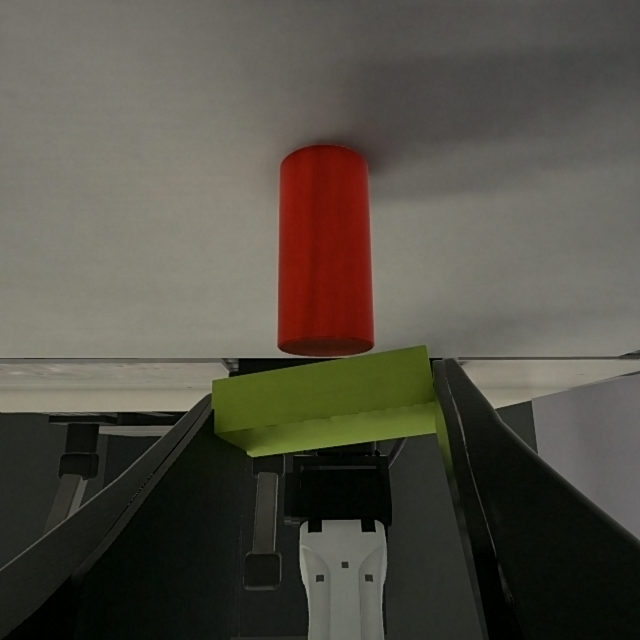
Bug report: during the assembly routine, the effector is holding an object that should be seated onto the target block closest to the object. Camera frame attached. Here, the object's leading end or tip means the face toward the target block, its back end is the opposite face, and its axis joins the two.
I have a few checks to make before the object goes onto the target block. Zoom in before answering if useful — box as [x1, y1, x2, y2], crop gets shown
[210, 230, 550, 570]
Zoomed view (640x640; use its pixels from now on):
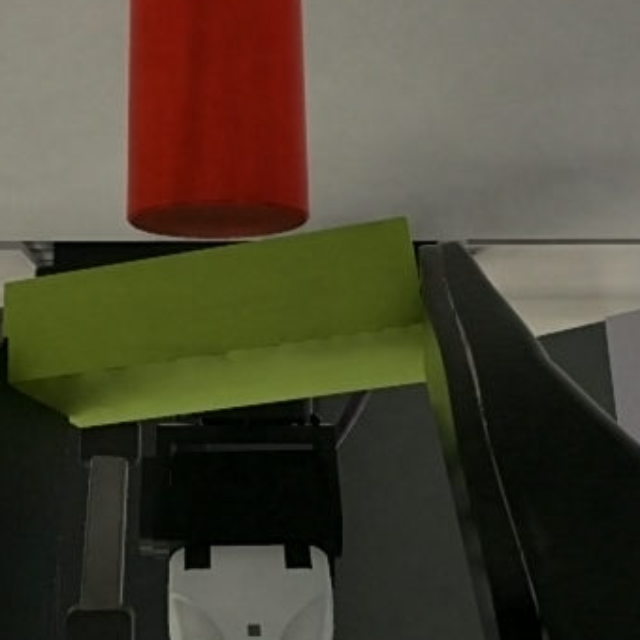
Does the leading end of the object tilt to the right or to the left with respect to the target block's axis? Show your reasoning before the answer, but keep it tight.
Leading end at x=221, y=284
10 mm back along its center line: x=227, y=358
If it were straight, that would be at x=222, y=362
The difference has a component of 5.0 px to the right
At about 7.83 px/mm, that's 5.0 / 7.83 = 0.6 mm
Its back end leans asin(0.6 / 10) = 3° that way, so its leading end points to the left
So: left
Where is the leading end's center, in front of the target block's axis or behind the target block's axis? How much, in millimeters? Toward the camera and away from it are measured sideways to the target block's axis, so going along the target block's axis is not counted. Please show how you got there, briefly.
Leading end at x=221, y=284, target block at x=218, y=223
Gap along the axis ≈ 8.3 mm
Pushed straight on, it lands at x=221, y=222
Its miss has a component of 0.3 px toward the viewer
Scale that way ≈ 1.49 px/mm
Offset = 0.3 / 1.49 = 0.2 mm
So: 0.2 mm in front
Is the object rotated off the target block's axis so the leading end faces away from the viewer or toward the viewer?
away
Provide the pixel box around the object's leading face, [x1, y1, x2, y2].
[2, 214, 420, 339]
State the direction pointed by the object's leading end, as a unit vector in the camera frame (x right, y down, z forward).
[-0.07, -0.88, 0.47]
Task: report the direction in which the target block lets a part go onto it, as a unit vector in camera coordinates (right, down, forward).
[-0.01, -0.97, 0.25]
